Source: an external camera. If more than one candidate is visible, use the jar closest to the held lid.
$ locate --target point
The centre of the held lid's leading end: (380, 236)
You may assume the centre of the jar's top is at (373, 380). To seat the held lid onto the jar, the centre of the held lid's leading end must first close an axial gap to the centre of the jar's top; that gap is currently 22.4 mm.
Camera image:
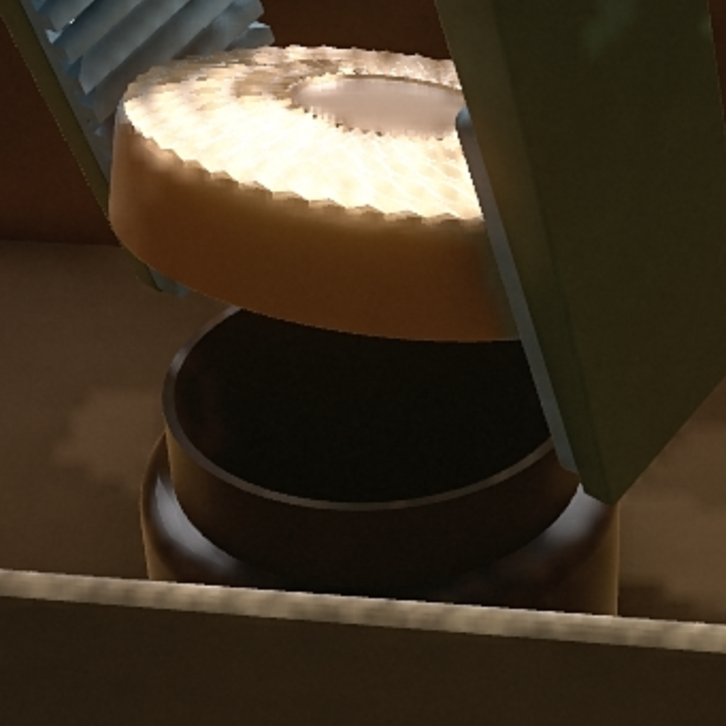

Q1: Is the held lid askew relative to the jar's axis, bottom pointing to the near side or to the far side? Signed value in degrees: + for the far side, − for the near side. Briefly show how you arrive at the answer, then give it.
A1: If it were straight, the held lid would be seen about 59° from end-on
It's seen about 71° from end-on
Its back end leans 71 - 59 = 12° to the far side, so its bottom points to the near side
Answer: -12
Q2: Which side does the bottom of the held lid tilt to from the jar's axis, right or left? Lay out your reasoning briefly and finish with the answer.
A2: Bottom at (380, 236)
10 mm back along its center line: (392, 141)
If it were straight, that would be at (376, 148)
The difference has a component of 16.9 px right
At about 10.12 px/mm, that's 16.9 / 10.12 = 1.7 mm
Its back end leans asin(1.7 / 10) = 10° that way, so its bottom points left
Answer: left
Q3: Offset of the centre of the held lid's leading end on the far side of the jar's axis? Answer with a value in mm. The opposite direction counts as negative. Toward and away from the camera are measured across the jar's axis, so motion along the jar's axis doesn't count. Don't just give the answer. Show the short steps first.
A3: Bottom at (380, 236), jar at (373, 380)
Gap along the axis ≈ 22.4 mm
Pushed straight on, it lands at (389, 417)
Its miss has a component of 37.4 px to the near side
Scale that way ≈ 5.26 px/mm
Offset = 37.4 / 5.26 = 7.1 mm
Answer: -7.1
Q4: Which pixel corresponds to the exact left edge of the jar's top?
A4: (160, 391)
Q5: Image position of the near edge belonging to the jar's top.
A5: (379, 511)
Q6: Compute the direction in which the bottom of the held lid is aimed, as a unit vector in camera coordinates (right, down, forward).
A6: [-0.11, 0.90, 0.41]
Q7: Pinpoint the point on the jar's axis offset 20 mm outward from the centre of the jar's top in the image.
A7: (364, 222)
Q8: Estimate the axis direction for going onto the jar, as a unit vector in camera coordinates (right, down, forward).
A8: [0.05, 0.81, 0.58]
